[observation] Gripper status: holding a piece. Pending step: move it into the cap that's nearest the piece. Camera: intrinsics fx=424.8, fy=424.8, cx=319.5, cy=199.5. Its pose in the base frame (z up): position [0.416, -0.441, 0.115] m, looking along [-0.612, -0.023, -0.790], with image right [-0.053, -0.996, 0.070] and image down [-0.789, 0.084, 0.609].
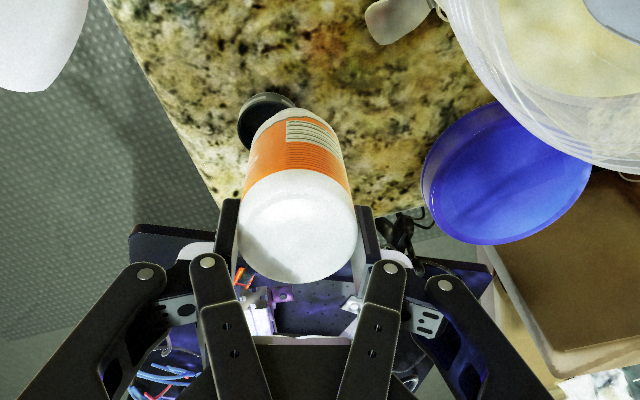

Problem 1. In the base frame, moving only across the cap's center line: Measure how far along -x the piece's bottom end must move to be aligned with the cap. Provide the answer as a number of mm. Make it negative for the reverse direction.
-1.0
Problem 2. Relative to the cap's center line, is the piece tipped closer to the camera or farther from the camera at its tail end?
Closer
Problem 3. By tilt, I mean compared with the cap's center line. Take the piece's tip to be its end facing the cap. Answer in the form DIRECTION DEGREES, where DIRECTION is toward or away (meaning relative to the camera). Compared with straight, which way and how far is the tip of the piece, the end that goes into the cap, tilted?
away 5.1
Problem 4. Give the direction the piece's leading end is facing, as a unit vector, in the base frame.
[-0.09, -0.01, -1.00]
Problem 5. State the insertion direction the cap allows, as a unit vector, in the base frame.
[0.00, 0.00, -1.00]
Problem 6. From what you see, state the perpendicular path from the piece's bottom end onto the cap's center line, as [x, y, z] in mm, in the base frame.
[1.0, 16.0, 0.0]
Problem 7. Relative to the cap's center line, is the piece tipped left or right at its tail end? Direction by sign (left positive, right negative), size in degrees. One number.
+1.0
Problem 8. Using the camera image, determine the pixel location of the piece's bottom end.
(295, 136)
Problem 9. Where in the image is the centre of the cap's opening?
(269, 130)
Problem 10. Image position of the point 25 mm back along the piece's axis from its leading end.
(295, 154)
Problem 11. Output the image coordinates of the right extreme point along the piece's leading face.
(325, 137)
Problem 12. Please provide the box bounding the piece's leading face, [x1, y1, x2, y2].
[265, 107, 325, 163]
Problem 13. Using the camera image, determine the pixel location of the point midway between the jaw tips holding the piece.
(296, 214)
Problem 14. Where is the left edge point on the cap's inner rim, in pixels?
(239, 130)
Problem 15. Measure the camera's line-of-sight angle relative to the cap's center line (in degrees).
28.4
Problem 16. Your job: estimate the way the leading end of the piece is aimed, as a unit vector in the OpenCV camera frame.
[-0.06, -0.54, 0.84]
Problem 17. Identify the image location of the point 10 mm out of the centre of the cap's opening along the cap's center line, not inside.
(268, 138)
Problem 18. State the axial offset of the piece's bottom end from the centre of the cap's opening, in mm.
8.4
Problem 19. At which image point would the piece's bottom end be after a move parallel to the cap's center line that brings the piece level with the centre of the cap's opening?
(295, 130)
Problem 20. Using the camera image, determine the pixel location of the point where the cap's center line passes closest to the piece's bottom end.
(269, 137)
